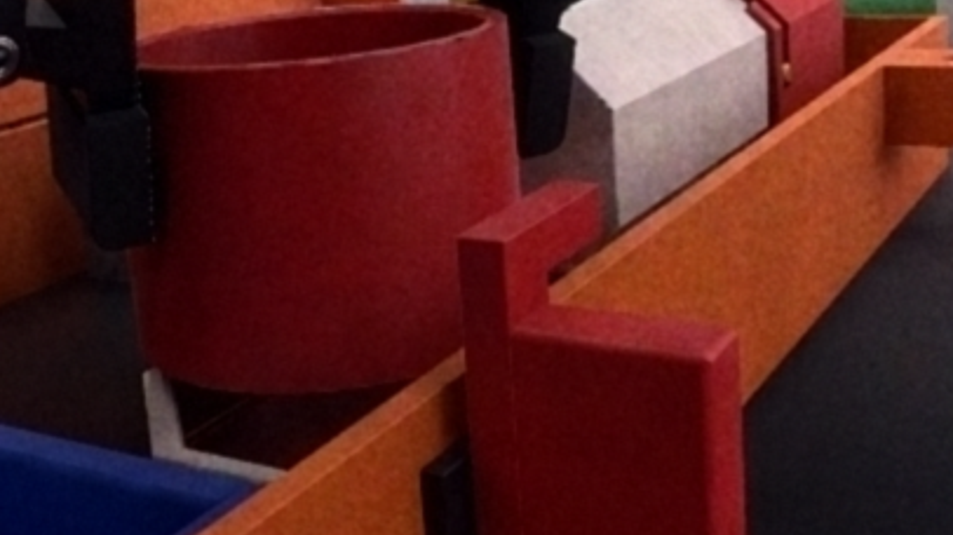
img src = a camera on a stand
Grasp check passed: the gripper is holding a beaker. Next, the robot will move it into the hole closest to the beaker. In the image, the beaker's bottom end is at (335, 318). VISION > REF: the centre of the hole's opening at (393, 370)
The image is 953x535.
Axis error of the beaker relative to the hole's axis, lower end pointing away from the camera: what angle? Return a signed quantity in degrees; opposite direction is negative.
0
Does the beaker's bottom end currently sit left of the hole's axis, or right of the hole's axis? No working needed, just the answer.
left
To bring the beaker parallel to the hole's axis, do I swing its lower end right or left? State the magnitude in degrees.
1° left
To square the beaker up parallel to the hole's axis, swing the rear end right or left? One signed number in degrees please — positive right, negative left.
+1
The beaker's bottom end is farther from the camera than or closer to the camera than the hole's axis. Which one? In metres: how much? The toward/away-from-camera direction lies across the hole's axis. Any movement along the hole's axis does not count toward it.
0.0147 m farther
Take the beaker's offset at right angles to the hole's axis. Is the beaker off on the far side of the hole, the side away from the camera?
Yes
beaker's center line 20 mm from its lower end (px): (321, 184)
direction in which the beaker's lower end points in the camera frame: [0.09, 0.97, 0.21]
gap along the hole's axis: 0.0030 m
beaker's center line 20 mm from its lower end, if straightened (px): (322, 184)
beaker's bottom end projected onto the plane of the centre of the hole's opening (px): (337, 337)
